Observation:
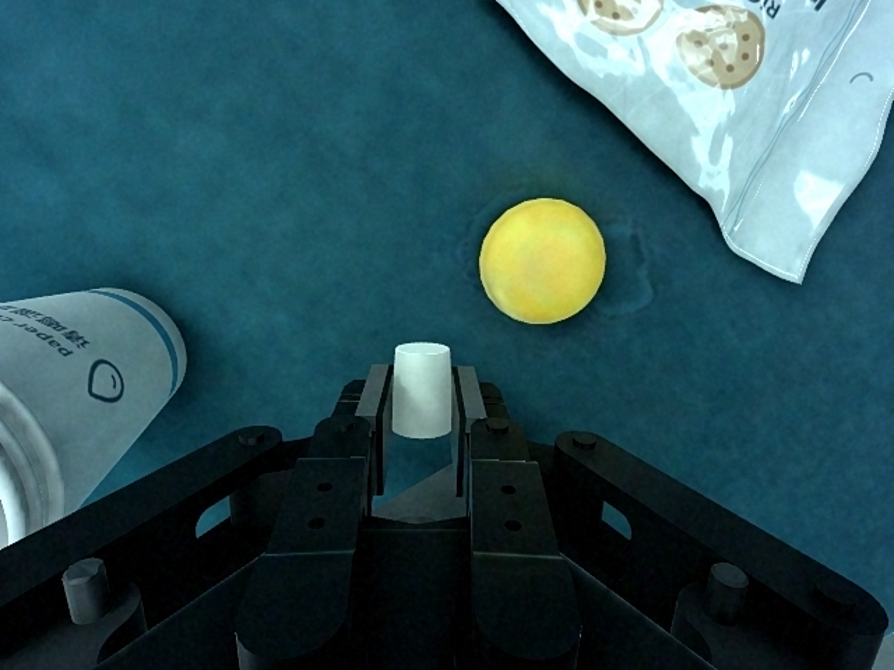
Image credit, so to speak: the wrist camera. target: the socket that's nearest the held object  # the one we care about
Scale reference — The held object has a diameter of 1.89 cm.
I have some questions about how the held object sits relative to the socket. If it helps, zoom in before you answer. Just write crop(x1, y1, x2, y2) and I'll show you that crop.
crop(220, 270, 540, 590)
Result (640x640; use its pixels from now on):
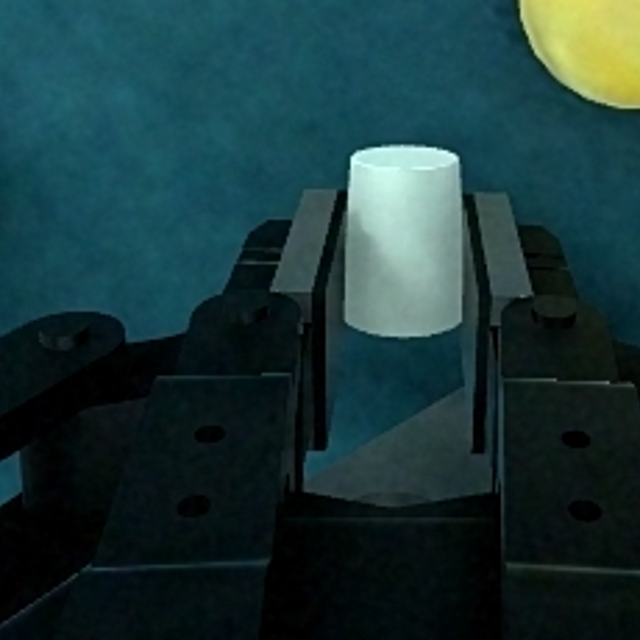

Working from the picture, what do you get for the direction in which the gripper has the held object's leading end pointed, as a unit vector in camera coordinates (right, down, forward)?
[-0.02, 0.98, 0.19]

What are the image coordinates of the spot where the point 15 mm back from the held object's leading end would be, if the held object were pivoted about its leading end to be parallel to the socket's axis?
(419, 222)

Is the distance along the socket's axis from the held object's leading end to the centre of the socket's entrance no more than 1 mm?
no

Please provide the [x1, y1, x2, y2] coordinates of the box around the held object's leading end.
[341, 292, 465, 338]

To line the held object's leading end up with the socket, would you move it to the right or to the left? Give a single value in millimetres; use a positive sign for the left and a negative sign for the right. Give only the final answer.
-5.8

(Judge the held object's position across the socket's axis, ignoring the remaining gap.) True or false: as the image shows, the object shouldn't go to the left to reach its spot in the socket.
True

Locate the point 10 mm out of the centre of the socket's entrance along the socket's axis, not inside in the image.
(412, 483)

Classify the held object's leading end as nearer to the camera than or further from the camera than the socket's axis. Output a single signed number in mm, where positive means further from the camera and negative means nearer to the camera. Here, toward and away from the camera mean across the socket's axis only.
12.2

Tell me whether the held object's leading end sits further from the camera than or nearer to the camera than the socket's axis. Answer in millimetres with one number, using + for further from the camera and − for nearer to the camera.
12.2

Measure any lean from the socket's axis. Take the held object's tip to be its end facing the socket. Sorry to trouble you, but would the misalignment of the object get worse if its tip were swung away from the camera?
No

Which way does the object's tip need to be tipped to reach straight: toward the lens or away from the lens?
Away from the lens, by 5.1°.

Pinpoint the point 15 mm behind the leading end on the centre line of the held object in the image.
(404, 218)

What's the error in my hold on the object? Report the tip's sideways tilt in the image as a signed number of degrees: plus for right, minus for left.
8.8°

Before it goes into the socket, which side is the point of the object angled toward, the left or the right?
It's angled toward the right.

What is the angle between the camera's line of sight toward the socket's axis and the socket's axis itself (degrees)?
51.7

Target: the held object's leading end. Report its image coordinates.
(403, 313)

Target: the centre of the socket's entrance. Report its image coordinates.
(401, 540)

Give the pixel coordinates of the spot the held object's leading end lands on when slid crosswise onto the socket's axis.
(435, 360)

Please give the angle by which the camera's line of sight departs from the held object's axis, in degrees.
68.7

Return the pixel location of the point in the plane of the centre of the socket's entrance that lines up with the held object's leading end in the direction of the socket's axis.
(373, 483)

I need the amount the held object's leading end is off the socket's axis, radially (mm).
13.5
